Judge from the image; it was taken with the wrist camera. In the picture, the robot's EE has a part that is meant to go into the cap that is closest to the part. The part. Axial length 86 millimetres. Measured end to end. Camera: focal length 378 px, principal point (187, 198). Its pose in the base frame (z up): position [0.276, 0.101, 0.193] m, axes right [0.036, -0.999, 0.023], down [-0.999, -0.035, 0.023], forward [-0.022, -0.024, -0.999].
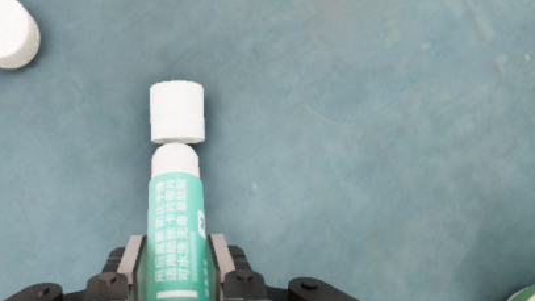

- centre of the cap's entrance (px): (178, 140)
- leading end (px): (175, 154)
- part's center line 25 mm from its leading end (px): (176, 201)
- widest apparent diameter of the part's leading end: 40 px
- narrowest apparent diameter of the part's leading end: 23 px
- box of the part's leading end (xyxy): [155, 142, 194, 165]
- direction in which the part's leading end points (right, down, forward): [-0.03, -0.88, 0.47]
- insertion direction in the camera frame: [-0.03, -1.00, -0.02]
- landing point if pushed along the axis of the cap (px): (174, 140)
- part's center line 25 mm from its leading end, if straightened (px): (176, 207)
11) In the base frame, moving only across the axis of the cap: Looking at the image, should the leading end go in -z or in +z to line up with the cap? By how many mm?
Can't tell exactly from this view: somewhere between 5 mm -z and 15 mm +z. I'd look again from closer, or from another side.
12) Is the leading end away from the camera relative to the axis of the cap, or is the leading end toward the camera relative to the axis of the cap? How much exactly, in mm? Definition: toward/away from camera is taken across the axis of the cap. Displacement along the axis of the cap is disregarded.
Can't tell exactly from this view: probably between 17 mm toward and 3 mm away. I'd look again from closer, or from another side.
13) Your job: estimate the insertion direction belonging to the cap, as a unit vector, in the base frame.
[1.00, 0.06, 0.00]
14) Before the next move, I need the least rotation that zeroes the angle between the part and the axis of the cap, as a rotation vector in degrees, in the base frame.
[2, -29, 0]
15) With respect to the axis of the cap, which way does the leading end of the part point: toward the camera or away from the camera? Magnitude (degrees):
30° away
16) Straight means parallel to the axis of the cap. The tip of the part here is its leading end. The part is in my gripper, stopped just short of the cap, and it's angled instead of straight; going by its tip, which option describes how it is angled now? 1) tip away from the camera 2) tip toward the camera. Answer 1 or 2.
1
